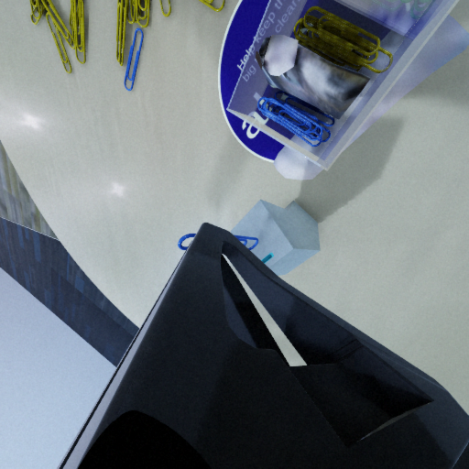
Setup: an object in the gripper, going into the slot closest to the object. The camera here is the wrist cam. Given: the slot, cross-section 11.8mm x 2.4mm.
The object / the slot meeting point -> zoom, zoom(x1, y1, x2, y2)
zoom(180, 210, 280, 310)
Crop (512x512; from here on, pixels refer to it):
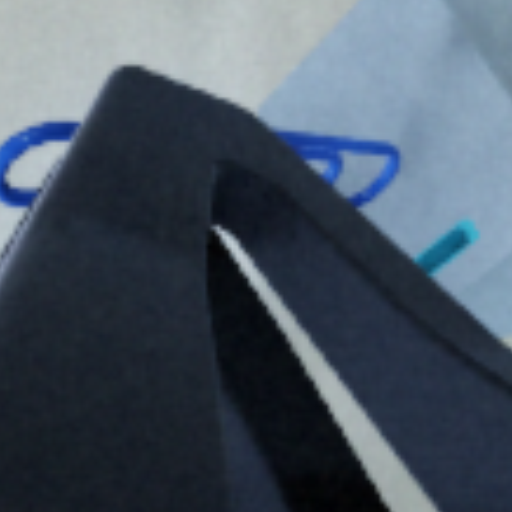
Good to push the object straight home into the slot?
No. Turn the object 7 degrees clockwise, as seen from its back end. Shift the object 9.1 mm toward the bottom of the picture and 4.3 mm nearer to the camera. Then guide it straight in.
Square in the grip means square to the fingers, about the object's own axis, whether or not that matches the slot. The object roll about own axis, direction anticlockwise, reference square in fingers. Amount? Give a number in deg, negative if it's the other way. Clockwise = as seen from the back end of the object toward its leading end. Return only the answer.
-1
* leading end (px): [387, 180]
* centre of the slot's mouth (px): [430, 261]
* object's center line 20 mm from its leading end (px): [268, 172]
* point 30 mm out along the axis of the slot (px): [243, 265]
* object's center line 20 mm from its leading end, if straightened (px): [268, 170]
